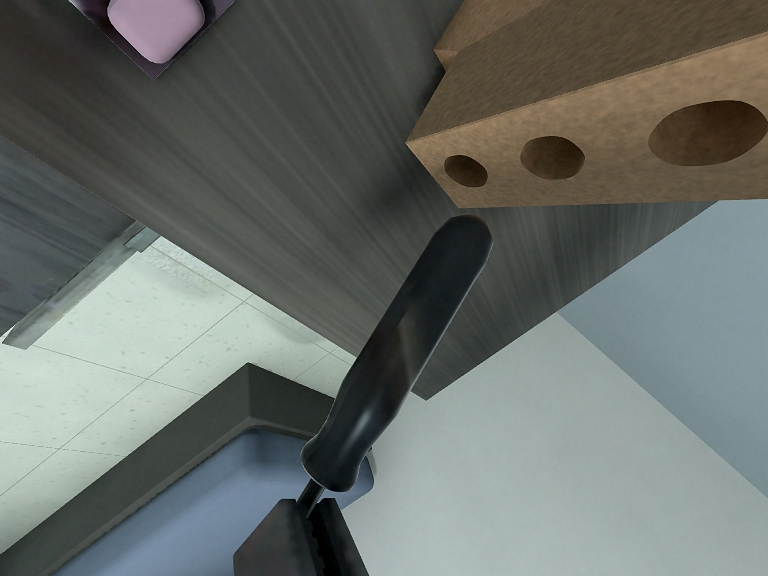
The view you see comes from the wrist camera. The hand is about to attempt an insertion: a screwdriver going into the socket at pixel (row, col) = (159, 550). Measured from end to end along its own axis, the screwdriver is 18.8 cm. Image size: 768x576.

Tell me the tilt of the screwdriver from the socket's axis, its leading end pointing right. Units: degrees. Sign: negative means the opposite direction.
4

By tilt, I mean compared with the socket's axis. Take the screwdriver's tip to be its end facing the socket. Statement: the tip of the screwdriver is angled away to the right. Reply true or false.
true

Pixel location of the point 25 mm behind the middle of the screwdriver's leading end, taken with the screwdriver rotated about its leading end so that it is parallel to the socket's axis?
x=442, y=288

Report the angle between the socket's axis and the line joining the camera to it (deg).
50

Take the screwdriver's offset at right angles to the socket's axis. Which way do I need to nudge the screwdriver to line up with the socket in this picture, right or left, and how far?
Right, 12.4 mm

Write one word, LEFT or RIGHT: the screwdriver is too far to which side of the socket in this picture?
LEFT

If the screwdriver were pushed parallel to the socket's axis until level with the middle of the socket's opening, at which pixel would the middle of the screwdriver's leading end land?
x=517, y=141

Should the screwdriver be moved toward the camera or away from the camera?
away from the camera

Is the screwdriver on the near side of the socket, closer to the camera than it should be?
Yes

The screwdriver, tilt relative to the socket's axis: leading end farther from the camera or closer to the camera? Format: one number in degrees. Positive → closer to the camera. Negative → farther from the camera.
1

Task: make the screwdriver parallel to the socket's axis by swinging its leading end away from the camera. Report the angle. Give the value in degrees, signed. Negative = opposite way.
1

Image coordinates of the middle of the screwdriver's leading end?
x=476, y=220

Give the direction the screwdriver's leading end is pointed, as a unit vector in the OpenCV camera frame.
[0.53, -0.84, 0.11]
